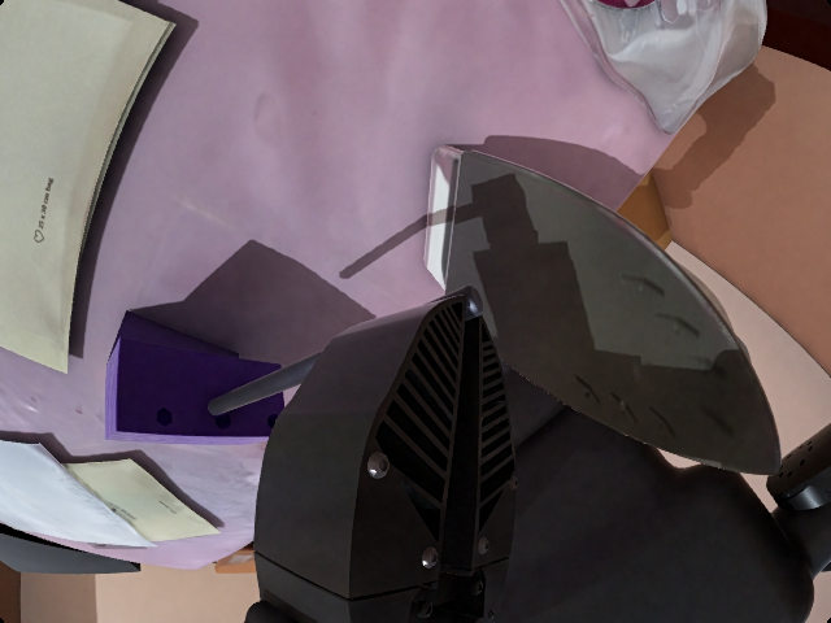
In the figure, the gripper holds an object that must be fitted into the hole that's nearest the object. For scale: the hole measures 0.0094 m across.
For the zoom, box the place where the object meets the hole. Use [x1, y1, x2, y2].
[150, 360, 280, 490]
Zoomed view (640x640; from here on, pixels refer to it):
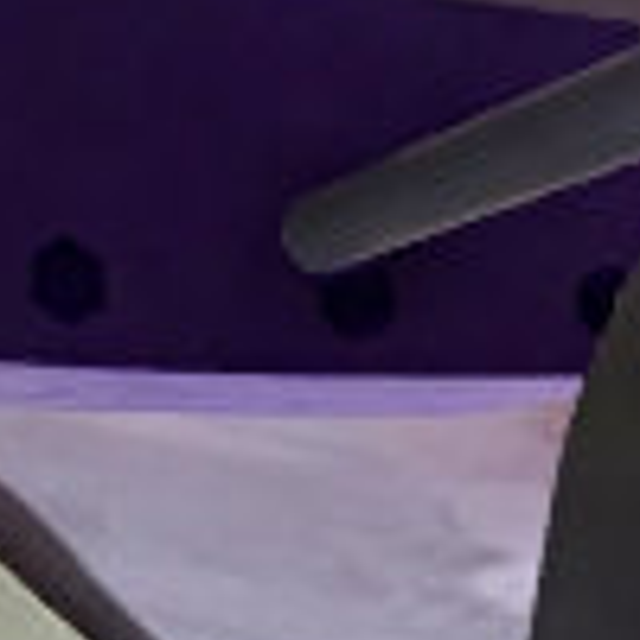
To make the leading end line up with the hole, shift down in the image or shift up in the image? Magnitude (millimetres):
down, 7.8 mm
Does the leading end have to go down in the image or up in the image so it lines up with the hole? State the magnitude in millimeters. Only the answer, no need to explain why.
down, 7.8 mm
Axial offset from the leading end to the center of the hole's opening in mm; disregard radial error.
8.9 mm
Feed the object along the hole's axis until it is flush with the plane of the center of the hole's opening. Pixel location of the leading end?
(281, 247)
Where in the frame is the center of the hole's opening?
(357, 298)
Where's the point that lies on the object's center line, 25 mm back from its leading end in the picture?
(421, 191)
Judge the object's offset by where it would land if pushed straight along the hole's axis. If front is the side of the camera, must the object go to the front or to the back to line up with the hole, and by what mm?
To the back, 6.5 mm.
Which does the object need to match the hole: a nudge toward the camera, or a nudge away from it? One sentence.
It needs a nudge away from the camera.
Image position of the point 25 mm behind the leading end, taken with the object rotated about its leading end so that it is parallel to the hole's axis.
(417, 191)
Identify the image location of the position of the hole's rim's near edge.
(321, 312)
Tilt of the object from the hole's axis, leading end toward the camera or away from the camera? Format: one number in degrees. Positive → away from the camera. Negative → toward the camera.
-1
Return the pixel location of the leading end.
(312, 234)
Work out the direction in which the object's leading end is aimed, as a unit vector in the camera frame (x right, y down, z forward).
[-0.81, 0.36, 0.47]
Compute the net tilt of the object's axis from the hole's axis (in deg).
1 degree
